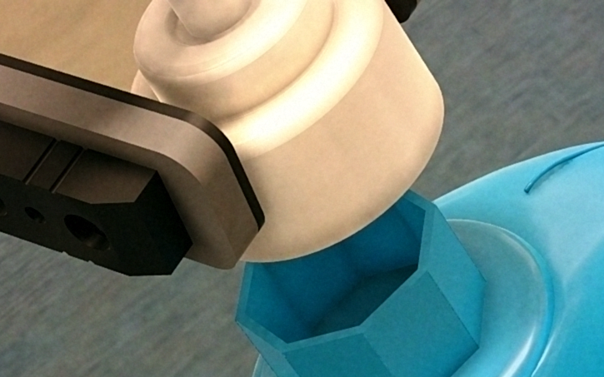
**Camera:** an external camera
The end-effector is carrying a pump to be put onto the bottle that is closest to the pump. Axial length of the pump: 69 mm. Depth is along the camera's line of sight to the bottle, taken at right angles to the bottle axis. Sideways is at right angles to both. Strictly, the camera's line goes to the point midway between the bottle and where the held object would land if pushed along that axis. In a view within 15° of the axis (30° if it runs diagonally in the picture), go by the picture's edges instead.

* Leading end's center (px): [316, 156]
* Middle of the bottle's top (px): [334, 262]
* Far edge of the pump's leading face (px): [271, 91]
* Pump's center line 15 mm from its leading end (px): [261, 74]
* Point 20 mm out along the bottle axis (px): [262, 159]
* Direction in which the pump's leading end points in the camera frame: [0.45, 0.64, 0.63]
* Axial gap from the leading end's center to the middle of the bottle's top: 14.8 mm
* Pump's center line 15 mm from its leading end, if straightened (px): [261, 75]
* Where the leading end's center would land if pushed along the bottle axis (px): [368, 232]
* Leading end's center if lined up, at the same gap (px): [281, 186]
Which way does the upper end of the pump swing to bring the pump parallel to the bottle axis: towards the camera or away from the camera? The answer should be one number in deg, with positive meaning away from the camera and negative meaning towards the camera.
-1
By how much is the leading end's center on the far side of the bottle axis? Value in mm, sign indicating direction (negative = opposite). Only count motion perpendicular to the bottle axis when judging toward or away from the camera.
+1.2
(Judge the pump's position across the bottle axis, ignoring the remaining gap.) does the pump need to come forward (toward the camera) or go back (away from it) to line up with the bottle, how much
forward, 1.2 mm
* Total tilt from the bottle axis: 1°
